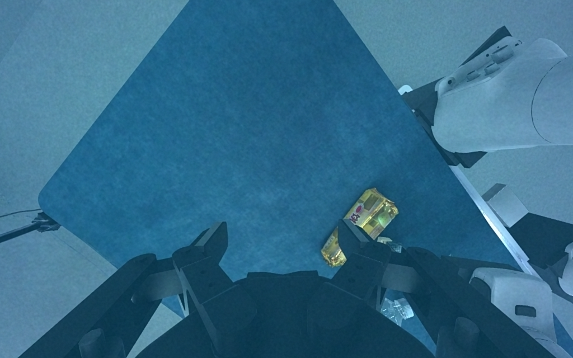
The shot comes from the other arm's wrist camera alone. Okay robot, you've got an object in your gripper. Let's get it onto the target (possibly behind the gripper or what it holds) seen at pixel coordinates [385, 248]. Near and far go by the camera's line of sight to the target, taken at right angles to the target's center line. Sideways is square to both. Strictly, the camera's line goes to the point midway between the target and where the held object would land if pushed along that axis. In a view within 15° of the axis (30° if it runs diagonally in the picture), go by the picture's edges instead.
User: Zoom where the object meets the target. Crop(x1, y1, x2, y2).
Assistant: crop(340, 210, 440, 310)
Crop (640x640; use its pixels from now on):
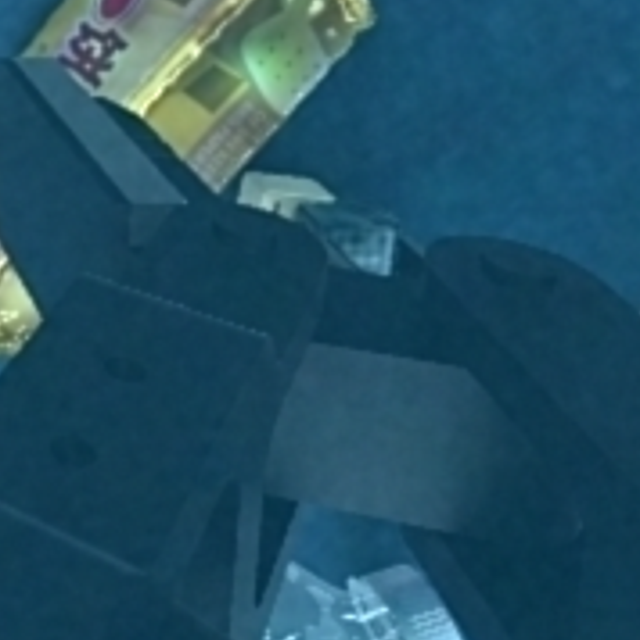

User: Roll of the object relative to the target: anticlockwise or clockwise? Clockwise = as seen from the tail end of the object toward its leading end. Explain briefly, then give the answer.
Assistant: Across its leading end, its midline runs from (291, 248) to (371, 245)
Matched to the target, that would run from (292, 242) to (369, 251)
So it's rolled about 10° anticlockwise
=> anticlockwise

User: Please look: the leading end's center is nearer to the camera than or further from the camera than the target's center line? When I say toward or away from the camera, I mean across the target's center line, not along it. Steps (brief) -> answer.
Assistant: Leading end at (331, 246), target at (290, 249)
Gap along the axis ≈ 2.7 mm
Pushed straight on, it lands at (326, 242)
Its miss has a component of 18.5 px further from the camera
Scale that way ≈ 2.64 px/mm
Offset = 18.5 / 2.64 = 7.0 mm
=> further
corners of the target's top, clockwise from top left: (267, 192), (340, 200), (313, 306), (241, 298)
